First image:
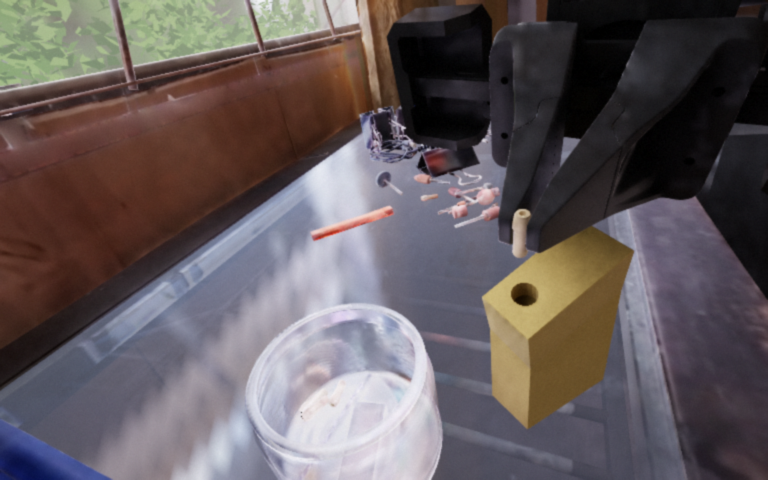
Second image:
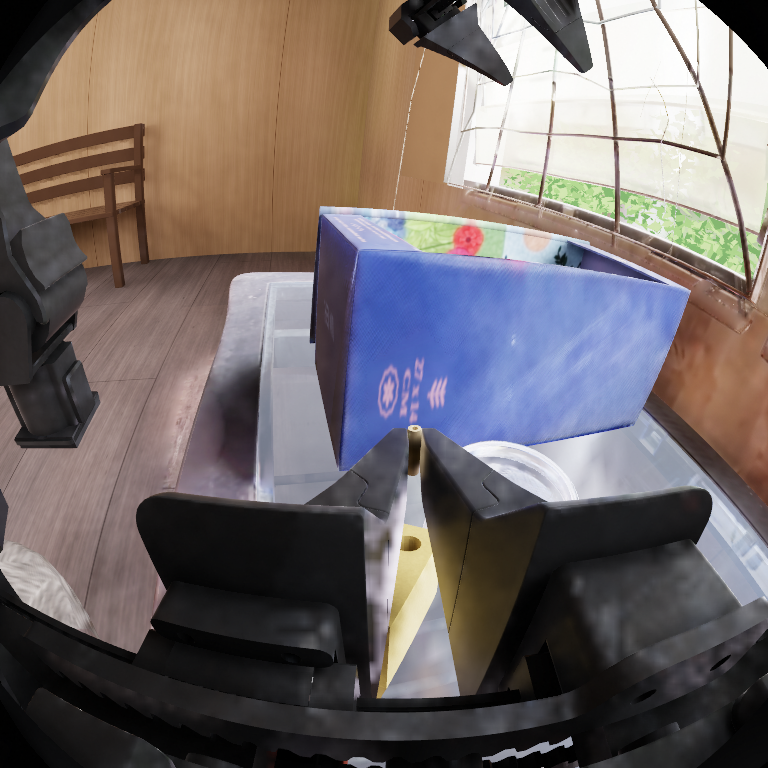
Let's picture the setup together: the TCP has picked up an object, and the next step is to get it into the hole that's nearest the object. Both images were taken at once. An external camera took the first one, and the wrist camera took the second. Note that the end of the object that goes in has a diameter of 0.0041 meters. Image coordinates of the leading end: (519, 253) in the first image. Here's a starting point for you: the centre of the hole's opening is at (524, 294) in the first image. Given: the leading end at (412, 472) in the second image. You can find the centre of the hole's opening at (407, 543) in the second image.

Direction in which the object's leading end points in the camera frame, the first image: [0.20, 0.72, 0.66]
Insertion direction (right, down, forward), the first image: [0.32, 0.59, 0.74]

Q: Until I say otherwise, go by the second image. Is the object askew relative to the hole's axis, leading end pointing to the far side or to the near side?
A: Far side

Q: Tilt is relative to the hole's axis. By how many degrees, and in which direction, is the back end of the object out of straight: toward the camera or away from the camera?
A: 11°, toward the camera

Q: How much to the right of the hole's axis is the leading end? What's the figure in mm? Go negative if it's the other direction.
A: 0

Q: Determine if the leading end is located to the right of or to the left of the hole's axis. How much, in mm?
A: 0 mm
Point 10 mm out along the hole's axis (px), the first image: (523, 279)
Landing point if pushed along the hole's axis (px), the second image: (408, 542)
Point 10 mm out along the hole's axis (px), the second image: (409, 518)

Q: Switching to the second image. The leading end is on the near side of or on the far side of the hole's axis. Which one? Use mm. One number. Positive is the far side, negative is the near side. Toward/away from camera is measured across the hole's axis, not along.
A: 1
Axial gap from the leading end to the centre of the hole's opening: 26 mm
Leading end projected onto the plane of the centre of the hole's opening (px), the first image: (523, 295)
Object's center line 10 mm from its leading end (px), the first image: (521, 228)
